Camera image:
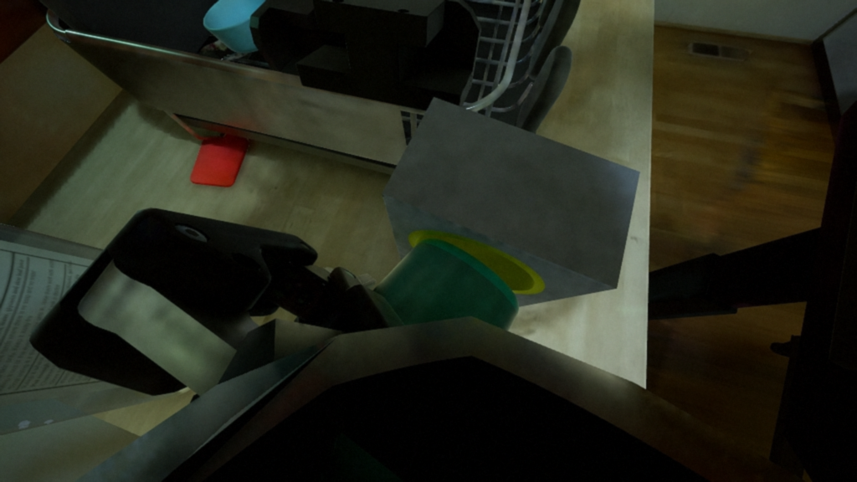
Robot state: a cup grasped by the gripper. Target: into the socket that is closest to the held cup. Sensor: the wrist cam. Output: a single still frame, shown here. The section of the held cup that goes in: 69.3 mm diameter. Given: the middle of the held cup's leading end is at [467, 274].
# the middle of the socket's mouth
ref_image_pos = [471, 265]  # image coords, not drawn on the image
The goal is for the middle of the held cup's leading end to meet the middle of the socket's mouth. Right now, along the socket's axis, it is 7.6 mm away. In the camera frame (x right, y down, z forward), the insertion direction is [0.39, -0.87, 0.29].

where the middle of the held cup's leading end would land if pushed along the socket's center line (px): [472, 262]
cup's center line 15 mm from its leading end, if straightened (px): [458, 299]
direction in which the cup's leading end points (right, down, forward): [0.60, -0.75, 0.27]
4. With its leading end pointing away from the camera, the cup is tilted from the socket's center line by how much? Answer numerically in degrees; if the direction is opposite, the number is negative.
2
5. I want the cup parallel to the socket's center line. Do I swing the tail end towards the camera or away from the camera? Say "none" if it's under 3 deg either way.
none
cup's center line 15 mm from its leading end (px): [452, 296]
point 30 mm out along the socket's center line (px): [453, 313]
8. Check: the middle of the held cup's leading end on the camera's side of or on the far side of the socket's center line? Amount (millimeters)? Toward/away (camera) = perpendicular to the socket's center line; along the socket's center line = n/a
7.1 mm to the camera's side
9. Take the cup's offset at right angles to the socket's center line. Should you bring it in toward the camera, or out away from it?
Out away from it
